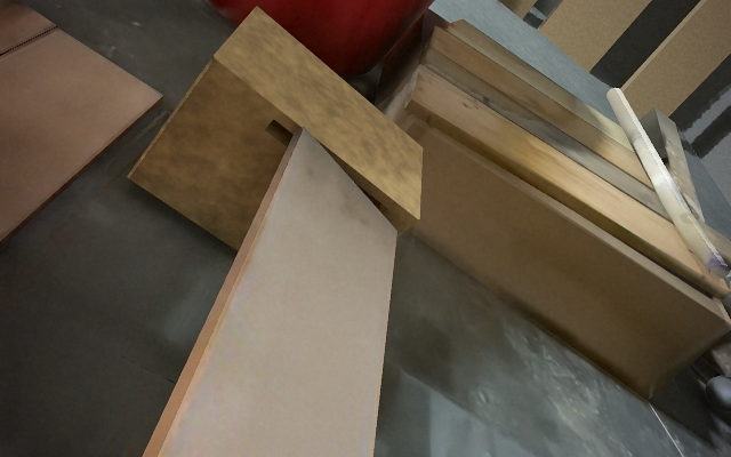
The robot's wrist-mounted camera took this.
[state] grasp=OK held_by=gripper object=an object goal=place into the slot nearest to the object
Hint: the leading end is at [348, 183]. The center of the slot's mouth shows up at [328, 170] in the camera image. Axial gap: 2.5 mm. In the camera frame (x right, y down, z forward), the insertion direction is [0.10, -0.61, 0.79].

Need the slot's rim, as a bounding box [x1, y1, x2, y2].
[264, 119, 388, 217]
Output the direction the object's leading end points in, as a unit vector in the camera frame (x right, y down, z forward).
[0.10, -0.56, 0.82]
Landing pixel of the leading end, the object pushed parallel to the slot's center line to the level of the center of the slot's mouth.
[349, 180]
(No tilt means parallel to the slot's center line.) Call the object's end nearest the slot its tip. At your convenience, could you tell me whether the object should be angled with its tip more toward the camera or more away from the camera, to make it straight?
Toward
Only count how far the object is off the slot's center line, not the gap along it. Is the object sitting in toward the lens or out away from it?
out
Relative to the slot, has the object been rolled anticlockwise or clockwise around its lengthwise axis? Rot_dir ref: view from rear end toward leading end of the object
Clockwise
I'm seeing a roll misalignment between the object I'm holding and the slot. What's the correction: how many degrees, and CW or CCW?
9° CCW
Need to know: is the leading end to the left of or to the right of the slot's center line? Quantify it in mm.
8.0 mm right
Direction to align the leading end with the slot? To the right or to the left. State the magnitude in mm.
8.0 mm left
